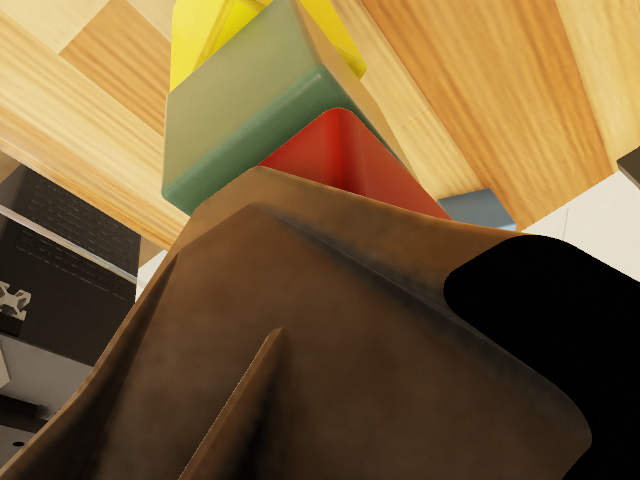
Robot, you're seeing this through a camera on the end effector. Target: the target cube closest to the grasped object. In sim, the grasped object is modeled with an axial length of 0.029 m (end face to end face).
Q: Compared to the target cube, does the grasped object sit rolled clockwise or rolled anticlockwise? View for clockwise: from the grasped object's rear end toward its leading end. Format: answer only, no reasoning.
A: anticlockwise
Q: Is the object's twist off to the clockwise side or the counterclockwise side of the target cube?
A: counterclockwise
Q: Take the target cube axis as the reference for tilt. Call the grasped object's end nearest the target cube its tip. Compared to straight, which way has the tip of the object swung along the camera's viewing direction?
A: Away from the camera
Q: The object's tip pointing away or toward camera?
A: away
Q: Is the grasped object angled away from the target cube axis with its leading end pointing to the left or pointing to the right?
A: right
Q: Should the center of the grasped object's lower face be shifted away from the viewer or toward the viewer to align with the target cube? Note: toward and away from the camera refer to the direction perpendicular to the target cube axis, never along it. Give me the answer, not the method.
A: toward
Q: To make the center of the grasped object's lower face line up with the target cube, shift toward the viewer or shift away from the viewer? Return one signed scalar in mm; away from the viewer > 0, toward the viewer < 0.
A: -2.5
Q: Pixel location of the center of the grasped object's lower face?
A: (327, 227)
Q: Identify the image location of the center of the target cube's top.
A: (302, 197)
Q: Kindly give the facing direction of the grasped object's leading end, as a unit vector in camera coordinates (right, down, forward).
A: [-0.01, -0.69, 0.72]
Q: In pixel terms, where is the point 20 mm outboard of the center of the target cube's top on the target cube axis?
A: (329, 302)
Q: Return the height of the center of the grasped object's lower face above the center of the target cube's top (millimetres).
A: 5.0
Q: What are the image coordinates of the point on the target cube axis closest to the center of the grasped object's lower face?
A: (307, 219)
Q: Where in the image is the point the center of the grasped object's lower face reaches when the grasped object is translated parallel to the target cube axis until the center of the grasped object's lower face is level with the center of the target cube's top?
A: (321, 205)
